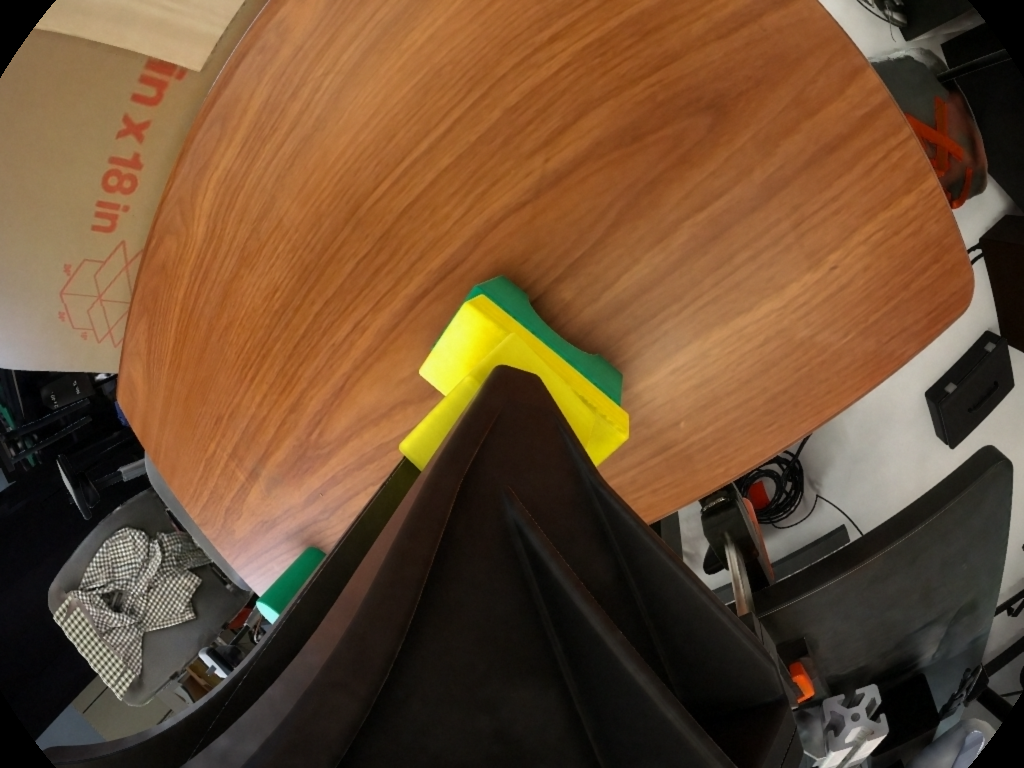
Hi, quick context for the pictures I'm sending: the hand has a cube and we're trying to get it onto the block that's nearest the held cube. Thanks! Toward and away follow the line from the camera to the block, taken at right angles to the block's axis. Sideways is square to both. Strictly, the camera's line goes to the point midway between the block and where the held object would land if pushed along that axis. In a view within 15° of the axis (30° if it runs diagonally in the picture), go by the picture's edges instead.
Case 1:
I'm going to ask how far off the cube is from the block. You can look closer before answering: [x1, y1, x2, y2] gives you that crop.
[300, 190, 740, 630]
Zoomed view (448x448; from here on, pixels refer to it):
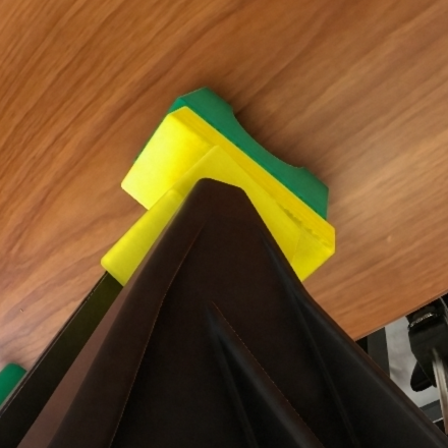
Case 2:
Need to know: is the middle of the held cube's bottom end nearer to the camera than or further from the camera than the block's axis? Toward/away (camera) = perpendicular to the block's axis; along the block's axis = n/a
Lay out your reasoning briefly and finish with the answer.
Leading end at (223, 218), block at (223, 218)
Gap along the axis ≈ 8.4 mm
Pushed straight on, it lands at (231, 206)
Its miss has a component of 14.9 px nearer to the camera
Scale that way ≈ 3.17 px/mm
Offset = 14.9 / 3.17 = 4.7 mm
Answer: Nearer
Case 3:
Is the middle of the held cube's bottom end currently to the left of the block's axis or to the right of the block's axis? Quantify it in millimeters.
Right, 0.2 mm
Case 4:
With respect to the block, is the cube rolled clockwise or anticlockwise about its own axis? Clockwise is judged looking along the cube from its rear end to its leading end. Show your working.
Across its leading end, its midline runs from (182, 177) to (263, 258)
Matched to the block, that would run from (178, 181) to (268, 254)
So it's rolled about 7° clockwise
Answer: Clockwise
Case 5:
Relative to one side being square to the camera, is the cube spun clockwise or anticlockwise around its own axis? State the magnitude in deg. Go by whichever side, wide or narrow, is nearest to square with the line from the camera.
Clockwise, 15 degrees
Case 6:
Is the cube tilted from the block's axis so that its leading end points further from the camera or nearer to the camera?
Nearer
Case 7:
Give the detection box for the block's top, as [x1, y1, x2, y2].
[117, 112, 337, 310]
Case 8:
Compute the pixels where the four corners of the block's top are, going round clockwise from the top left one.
(167, 112), (337, 252), (271, 310), (117, 186)
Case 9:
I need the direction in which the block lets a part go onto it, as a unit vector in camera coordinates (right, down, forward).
[0.27, -0.36, 0.89]
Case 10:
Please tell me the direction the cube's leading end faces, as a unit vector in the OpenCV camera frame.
[0.32, -0.42, 0.85]
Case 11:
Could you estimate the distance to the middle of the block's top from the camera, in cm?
11.8 cm
